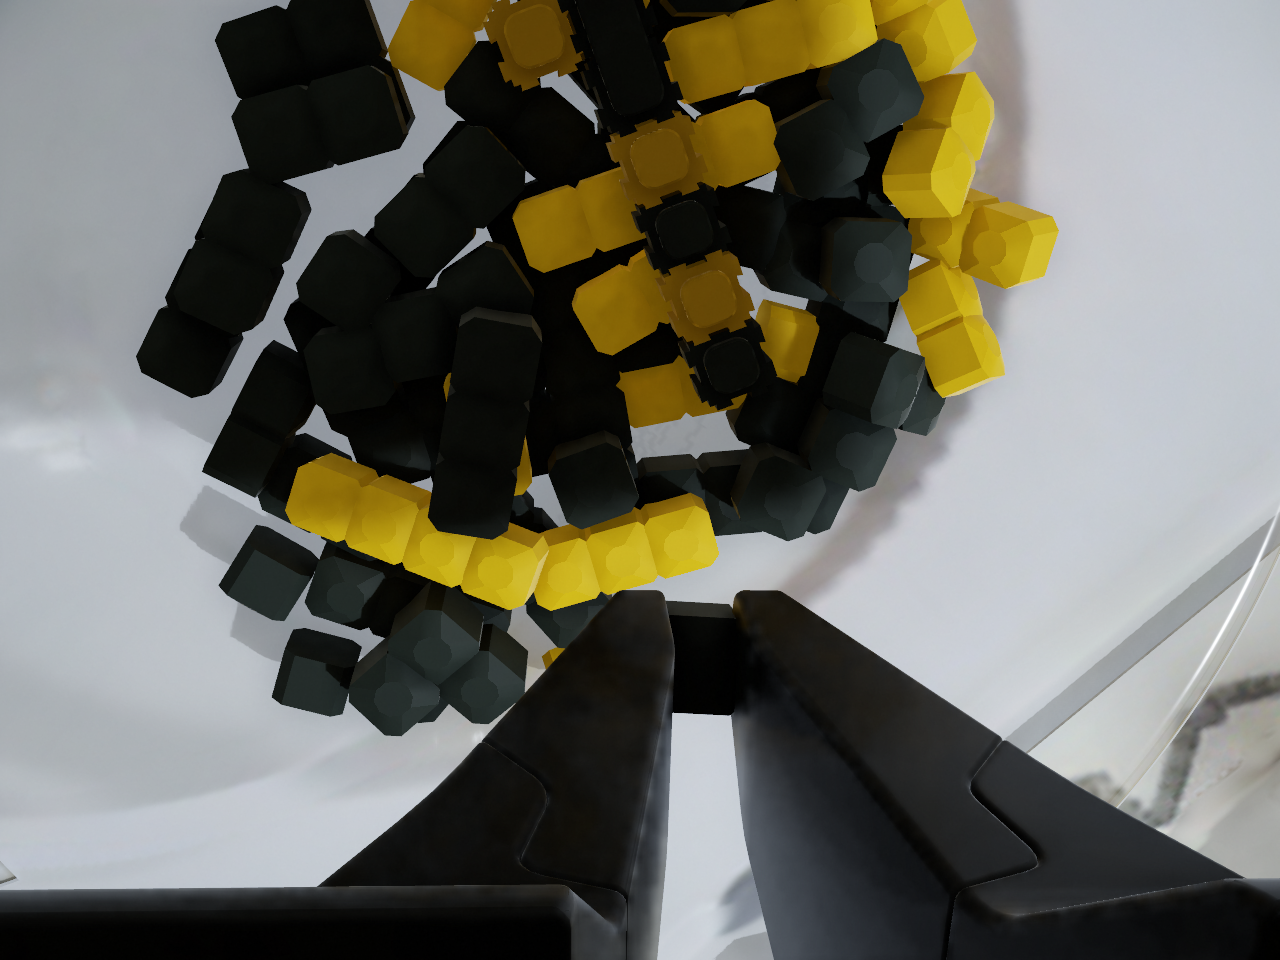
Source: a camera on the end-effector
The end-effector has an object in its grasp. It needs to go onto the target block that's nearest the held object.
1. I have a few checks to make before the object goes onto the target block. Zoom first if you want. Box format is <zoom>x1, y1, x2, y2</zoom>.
<zoom>440, 390, 840, 790</zoom>
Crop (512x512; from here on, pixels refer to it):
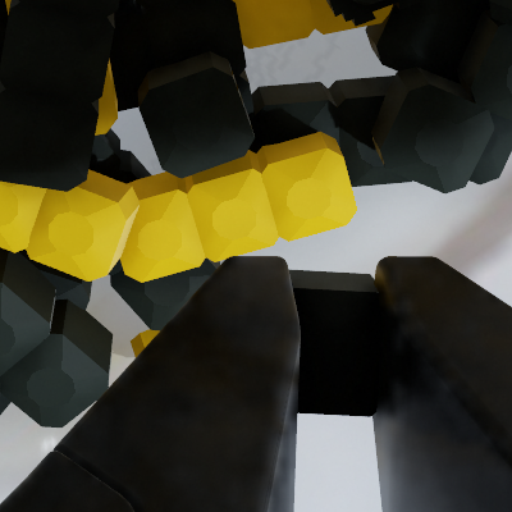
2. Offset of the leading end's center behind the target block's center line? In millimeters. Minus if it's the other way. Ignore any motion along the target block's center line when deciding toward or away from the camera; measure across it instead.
-0.5
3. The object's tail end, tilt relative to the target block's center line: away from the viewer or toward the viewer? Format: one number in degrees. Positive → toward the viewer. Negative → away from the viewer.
11
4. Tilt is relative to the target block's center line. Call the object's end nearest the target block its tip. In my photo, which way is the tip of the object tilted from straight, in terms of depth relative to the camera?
Away from the camera
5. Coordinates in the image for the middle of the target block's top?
(235, 219)
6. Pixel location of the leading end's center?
(324, 330)
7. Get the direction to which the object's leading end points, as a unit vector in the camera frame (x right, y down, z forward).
[-0.05, -0.10, 0.99]
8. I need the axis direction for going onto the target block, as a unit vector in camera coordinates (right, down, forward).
[-0.09, -0.27, 0.96]
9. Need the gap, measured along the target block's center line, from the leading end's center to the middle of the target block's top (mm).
28.4
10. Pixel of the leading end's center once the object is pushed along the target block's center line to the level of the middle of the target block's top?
(282, 200)
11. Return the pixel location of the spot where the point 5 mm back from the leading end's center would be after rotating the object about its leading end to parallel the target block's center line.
(333, 360)
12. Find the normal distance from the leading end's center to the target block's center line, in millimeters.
4.4
